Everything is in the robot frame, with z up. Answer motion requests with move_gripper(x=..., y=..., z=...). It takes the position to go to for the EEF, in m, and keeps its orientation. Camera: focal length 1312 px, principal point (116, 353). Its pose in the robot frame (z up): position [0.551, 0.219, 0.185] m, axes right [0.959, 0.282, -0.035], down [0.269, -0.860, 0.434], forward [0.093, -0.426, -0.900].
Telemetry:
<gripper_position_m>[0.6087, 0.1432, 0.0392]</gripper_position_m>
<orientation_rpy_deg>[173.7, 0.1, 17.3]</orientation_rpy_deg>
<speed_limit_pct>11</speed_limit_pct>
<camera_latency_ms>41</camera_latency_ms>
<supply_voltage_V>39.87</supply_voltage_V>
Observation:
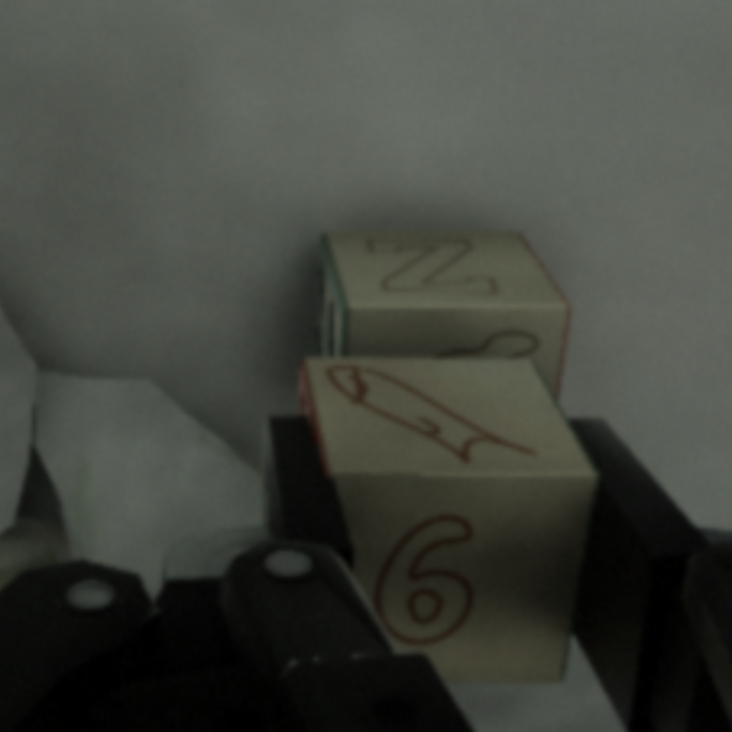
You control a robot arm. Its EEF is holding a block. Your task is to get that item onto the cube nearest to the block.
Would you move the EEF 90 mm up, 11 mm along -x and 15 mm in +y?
move_gripper(x=0.5977, y=0.1582, z=0.1292)
